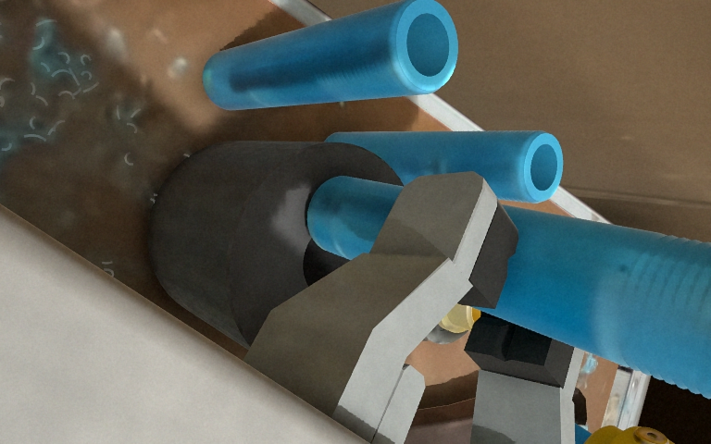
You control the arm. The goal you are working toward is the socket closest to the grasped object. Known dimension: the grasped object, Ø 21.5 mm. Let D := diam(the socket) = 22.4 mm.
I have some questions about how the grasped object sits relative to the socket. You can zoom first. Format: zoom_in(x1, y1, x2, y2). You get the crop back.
zoom_in(170, 0, 610, 440)
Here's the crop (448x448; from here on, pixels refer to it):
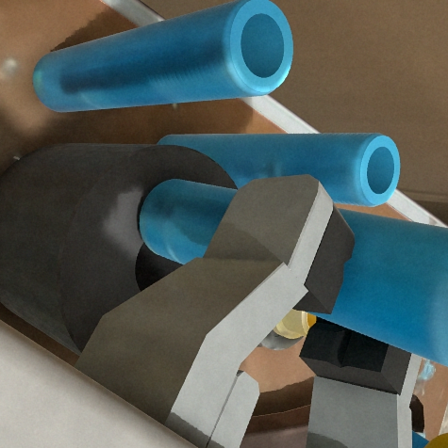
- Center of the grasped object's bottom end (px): (172,218)
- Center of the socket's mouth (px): (168,265)
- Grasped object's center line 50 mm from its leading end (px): (312,257)
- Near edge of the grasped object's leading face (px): (140,209)
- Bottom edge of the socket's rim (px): (159,303)
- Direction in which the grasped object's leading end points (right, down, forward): [-0.59, -0.17, 0.79]
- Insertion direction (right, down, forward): [-0.62, -0.12, 0.77]
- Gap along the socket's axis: 3 mm
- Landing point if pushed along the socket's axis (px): (166,216)
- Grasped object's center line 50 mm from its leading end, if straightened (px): (318,245)
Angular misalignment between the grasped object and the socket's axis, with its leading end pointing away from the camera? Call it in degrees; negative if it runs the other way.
1.2
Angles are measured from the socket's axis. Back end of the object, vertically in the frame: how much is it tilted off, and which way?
3.1°, down
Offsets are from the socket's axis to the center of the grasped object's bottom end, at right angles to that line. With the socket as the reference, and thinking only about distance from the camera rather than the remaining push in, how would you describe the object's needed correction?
Further from the camera
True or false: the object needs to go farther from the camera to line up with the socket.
True
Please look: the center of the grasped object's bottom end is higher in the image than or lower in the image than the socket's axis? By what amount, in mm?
Higher, 13 mm
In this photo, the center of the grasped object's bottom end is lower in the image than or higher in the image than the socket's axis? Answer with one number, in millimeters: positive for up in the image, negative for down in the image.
13
